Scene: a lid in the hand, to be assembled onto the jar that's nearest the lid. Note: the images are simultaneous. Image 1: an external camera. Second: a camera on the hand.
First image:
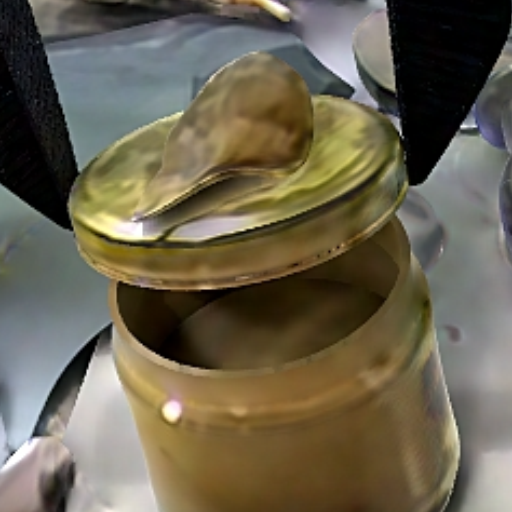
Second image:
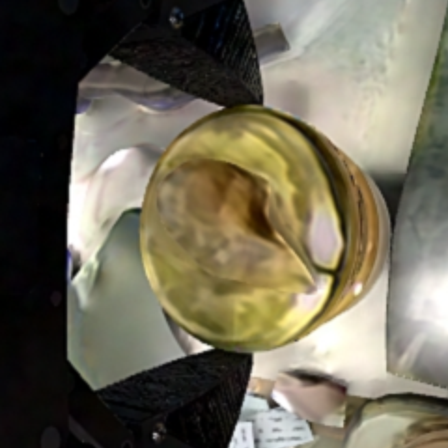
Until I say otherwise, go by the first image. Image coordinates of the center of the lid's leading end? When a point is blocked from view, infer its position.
(238, 199)
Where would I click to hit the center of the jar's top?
(255, 265)
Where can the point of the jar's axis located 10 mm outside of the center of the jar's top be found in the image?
(247, 235)
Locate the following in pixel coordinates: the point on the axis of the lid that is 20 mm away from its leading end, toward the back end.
(222, 127)
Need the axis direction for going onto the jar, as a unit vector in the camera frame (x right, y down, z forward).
[0.25, 0.83, 0.50]
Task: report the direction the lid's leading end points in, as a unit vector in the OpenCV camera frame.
[0.23, 0.90, 0.37]
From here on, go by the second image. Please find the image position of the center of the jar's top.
(266, 230)
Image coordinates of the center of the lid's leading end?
(248, 229)
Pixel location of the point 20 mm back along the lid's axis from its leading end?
(219, 227)
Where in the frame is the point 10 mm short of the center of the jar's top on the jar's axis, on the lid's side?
(258, 230)
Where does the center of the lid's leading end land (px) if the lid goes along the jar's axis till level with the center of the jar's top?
(265, 230)
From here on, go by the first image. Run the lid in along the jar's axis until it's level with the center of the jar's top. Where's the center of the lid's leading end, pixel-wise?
(255, 265)
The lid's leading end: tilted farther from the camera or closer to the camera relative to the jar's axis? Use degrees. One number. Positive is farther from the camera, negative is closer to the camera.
-8.8
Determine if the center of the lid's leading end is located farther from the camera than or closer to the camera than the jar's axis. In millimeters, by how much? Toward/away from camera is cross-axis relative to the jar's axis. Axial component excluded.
0 mm
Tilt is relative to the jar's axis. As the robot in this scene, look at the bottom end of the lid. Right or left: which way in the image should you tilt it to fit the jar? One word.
right
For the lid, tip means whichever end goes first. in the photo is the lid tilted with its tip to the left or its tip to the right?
left
